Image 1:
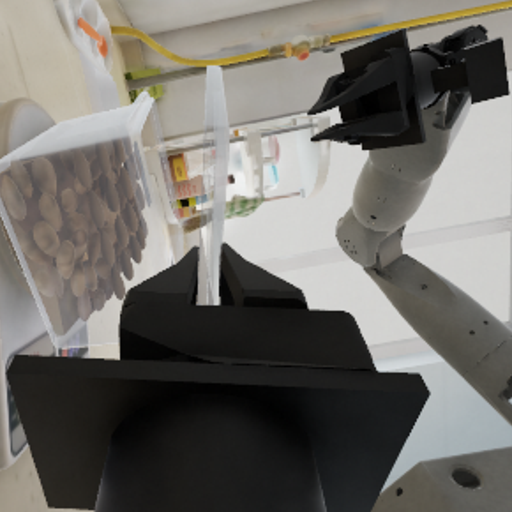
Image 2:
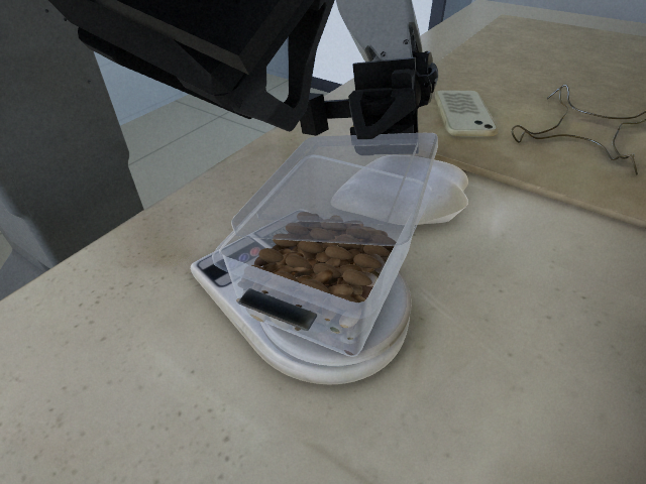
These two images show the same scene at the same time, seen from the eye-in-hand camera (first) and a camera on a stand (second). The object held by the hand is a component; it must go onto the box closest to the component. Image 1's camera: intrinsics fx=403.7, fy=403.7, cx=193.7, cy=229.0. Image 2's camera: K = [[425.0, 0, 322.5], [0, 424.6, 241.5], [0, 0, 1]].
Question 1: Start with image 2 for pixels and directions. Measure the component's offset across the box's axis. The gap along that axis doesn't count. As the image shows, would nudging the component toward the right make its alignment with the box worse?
Yes
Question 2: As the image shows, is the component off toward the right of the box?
Yes
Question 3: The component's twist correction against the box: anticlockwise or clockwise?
The twist correction is clockwise.
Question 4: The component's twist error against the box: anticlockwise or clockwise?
The twist error is anticlockwise.
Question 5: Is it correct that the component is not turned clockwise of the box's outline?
Yes
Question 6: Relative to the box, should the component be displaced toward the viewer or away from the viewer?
Toward the viewer
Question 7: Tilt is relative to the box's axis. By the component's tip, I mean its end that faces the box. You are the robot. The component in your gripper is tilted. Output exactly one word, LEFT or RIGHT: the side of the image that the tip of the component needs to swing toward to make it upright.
LEFT
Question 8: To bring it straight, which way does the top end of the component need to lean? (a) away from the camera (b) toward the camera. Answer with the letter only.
b
